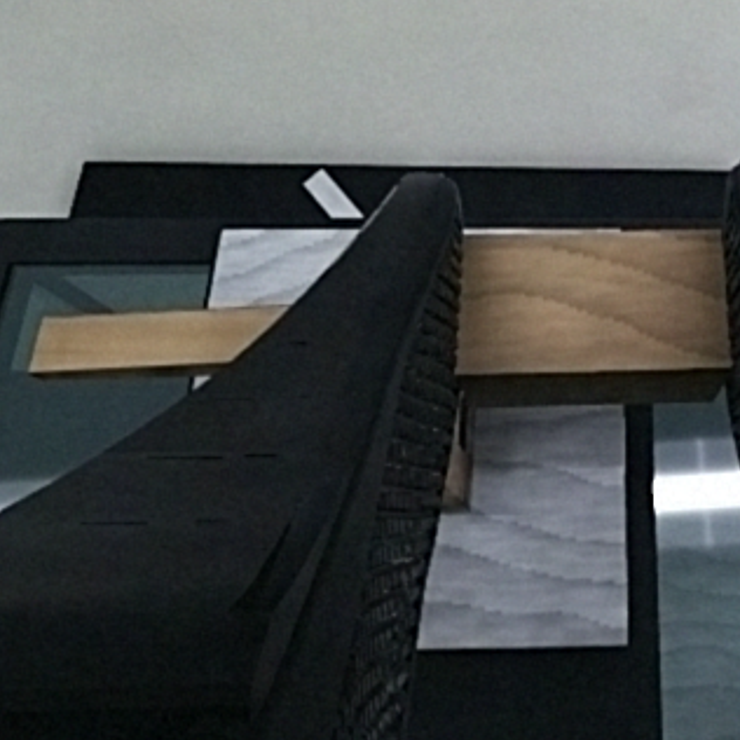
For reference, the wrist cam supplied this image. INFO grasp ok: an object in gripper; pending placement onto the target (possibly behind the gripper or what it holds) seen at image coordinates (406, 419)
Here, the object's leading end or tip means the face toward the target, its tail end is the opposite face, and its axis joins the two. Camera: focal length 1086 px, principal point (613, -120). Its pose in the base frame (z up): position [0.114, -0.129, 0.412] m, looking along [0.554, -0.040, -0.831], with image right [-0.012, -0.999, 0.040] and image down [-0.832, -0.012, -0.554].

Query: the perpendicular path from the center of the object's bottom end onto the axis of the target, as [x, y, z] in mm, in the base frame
[-3.7, 0.7, 0.0]

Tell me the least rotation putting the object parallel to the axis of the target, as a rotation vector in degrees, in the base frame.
[1, -2, 0]

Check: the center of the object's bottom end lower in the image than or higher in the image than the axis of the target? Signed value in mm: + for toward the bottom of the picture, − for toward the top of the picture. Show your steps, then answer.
Leading end at (383, 344), target at (406, 419)
Gap along the axis ≈ 31.6 mm
Pushed straight on, it lands at (413, 389)
Its miss has a component of 29.7 px toward the top of the picture
Scale that way ≈ 7.96 px/mm
Offset = 29.7 / 7.96 = 3.7 mm
So: -3.7

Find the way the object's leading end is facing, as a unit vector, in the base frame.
[-0.03, -0.01, -1.00]

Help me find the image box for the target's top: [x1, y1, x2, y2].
[138, 226, 630, 657]

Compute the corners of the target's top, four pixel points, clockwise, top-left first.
(219, 226), (623, 226), (630, 649), (138, 657)

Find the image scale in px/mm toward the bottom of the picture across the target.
8.1

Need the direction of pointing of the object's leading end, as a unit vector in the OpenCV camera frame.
[-0.03, 0.58, 0.82]

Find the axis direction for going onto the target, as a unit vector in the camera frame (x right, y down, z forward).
[-0.04, 0.55, 0.83]
